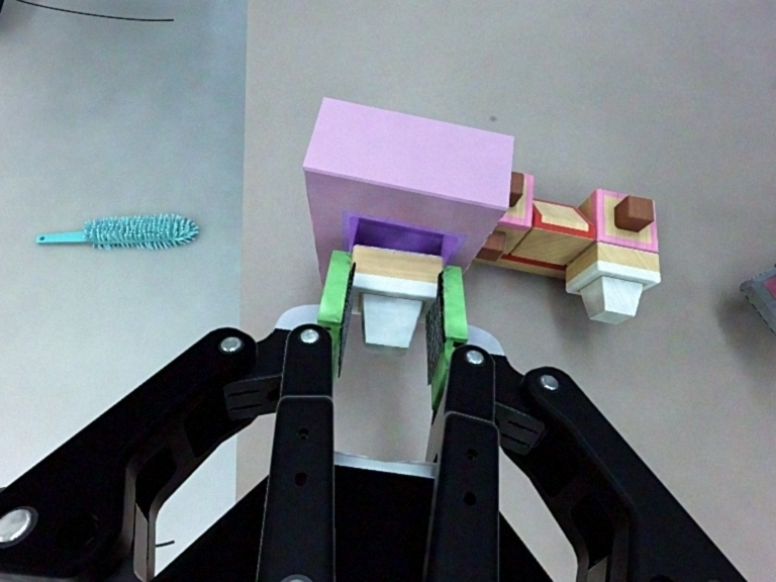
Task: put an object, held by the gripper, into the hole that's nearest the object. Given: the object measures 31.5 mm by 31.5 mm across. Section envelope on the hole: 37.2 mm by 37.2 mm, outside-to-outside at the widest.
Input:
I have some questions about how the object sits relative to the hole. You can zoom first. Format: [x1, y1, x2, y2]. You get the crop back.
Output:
[260, 170, 510, 420]
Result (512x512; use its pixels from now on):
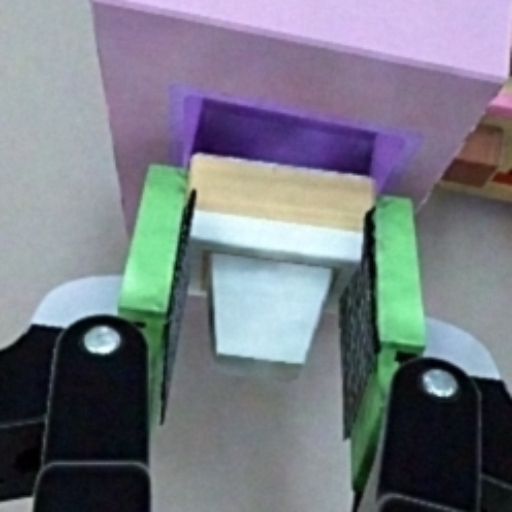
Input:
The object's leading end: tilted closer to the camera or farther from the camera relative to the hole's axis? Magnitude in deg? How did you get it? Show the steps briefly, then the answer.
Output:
If it were straight, the object would be seen about 65° from end-on
It's seen about 66° from end-on
Its tail end leans 66 - 65 = 1° farther from the camera, so its leading end points closer to the camera
Answer: 1° closer
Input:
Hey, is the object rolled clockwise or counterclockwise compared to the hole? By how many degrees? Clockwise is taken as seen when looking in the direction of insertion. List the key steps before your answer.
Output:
Across its leading end, its midline runs from [191, 188] to [360, 211]
Matched to the hole, that would run from [191, 187] to [360, 211]
So it's rolled about 0°
Answer: 0°
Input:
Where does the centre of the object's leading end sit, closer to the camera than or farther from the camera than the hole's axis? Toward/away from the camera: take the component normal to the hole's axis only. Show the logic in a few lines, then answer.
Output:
Leading end at [276, 199], hole at [283, 166]
Gap along the axis ≈ 5.3 mm
Pushed straight in, it lands at [280, 174]
Its miss has a component of 8.1 px farther from the camera
Scale that way ≈ 2.43 px/mm
Offset = 8.1 / 2.43 = 3.3 mm
Answer: farther
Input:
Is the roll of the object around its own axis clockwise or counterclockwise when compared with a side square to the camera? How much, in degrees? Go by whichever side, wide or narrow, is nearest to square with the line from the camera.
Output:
3° clockwise
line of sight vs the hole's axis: 63°
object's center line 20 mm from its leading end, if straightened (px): [257, 301]
